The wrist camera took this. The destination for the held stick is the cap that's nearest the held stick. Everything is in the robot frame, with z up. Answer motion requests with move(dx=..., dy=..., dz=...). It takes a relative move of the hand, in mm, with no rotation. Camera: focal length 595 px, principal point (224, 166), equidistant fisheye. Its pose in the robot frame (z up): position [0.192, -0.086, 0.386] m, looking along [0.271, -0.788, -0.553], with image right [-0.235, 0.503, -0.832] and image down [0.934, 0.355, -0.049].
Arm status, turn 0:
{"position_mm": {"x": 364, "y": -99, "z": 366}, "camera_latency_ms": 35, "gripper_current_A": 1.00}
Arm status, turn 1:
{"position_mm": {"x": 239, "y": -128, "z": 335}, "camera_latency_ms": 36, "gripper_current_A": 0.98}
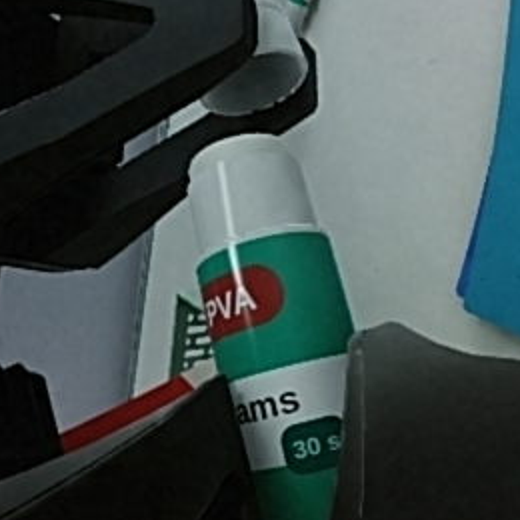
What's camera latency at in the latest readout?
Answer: 36 ms

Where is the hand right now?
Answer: {"x": 239, "y": -128, "z": 335}

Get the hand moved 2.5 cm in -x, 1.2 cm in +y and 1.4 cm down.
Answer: move(dx=-25, dy=12, dz=-14)

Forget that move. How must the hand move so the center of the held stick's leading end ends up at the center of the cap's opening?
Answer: move(dx=-10, dy=-12, dz=-8)
